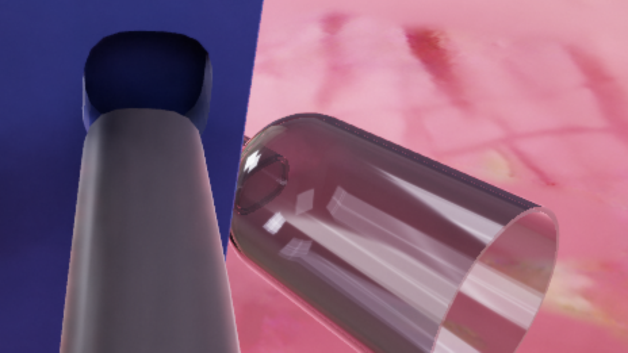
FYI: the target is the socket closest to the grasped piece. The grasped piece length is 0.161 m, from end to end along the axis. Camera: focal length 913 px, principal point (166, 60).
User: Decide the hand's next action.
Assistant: Swing the grasped piece's tail end 14 degrees farther from the camera, pivoting on its leading end. Move the grasped piece 2 mm right and 8 mm closer to the camera. Then slide it straight in.
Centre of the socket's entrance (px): (147, 96)
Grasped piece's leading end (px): (141, 172)
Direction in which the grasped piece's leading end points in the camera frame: [-0.04, -0.30, 0.95]
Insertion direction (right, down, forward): [-0.05, -0.52, 0.85]
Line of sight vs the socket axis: 33 degrees
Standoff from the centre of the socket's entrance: 12 mm
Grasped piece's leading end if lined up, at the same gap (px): (149, 134)
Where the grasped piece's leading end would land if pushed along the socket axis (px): (140, 132)
